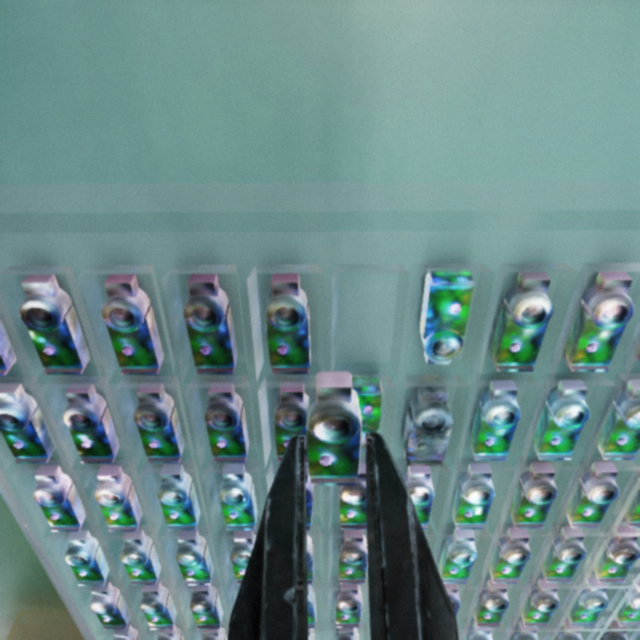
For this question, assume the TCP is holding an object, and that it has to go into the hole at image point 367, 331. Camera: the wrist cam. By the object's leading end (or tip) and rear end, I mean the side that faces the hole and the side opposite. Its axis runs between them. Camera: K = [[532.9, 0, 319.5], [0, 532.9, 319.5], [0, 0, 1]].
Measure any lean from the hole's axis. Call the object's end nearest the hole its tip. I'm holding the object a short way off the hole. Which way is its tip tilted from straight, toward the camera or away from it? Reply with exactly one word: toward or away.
toward
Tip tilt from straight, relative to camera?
2.3° toward the camera.
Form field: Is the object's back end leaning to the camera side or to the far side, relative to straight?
The back end leans 2.3° to the far side.
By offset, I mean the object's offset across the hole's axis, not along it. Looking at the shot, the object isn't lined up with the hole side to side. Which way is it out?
Left
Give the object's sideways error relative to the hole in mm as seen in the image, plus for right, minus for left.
-11 mm
